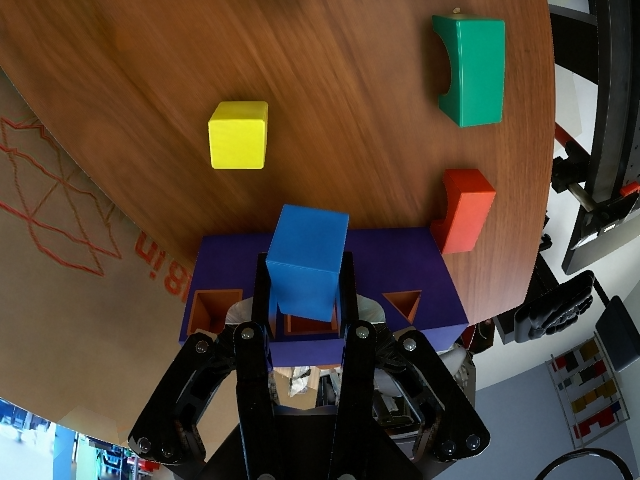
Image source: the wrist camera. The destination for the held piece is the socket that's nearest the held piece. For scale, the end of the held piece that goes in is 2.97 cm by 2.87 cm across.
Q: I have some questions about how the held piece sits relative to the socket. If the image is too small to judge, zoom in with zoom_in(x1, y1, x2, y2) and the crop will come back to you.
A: zoom_in(200, 130, 440, 370)
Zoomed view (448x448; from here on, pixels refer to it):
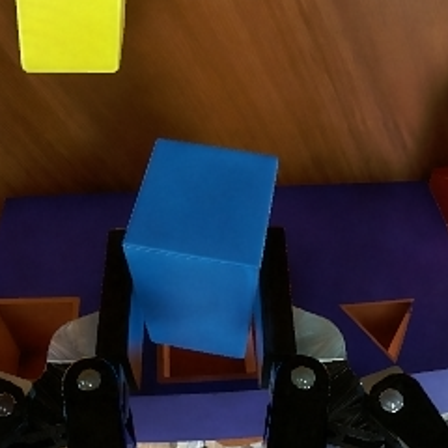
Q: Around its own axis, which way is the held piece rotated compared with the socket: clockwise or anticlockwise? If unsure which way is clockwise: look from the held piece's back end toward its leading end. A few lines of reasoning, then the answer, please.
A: Across its leading end, its midline runs from (161, 298) to (252, 315)
Matched to the socket, that would run from (160, 309) to (253, 304)
So it's rolled about 15° clockwise
Final answer: clockwise
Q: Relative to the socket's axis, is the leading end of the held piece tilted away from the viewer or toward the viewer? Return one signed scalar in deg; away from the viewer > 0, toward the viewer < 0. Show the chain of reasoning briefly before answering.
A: Leading end at (206, 307)
50 mm back along its center line: (203, 222)
If it were straight, that would be at (205, 189)
The difference has a component of 30.5 px toward the viewer
At about 3.03 px/mm, that's 30.5 / 3.03 = 10.1 mm
Its back end leans asin(10.1 / 50) = 12° that way, so its leading end points away from the viewer
Final answer: 12
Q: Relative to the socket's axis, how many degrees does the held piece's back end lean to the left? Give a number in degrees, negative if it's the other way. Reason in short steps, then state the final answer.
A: Leading end at (206, 307)
50 mm back along its center line: (203, 222)
If it were straight, that would be at (205, 189)
The difference has a component of 1.7 px to the left
At about 4.26 px/mm, that's 1.7 / 4.26 = 0.4 mm
Its back end leans asin(0.4 / 50) = 0° that way
Final answer: 0
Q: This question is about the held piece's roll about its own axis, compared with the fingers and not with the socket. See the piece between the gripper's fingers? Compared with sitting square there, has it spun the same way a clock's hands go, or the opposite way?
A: It has spun the same way as a clock's hands, by 12°.
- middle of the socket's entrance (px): (207, 334)
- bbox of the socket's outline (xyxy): [162, 295, 256, 377]
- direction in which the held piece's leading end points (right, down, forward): [-0.01, 0.55, 0.84]
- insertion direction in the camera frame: [-0.02, 0.70, 0.71]
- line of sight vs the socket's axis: 31 degrees
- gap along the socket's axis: 15.5 mm
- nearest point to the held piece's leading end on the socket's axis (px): (207, 308)
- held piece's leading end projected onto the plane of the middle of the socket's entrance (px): (207, 333)
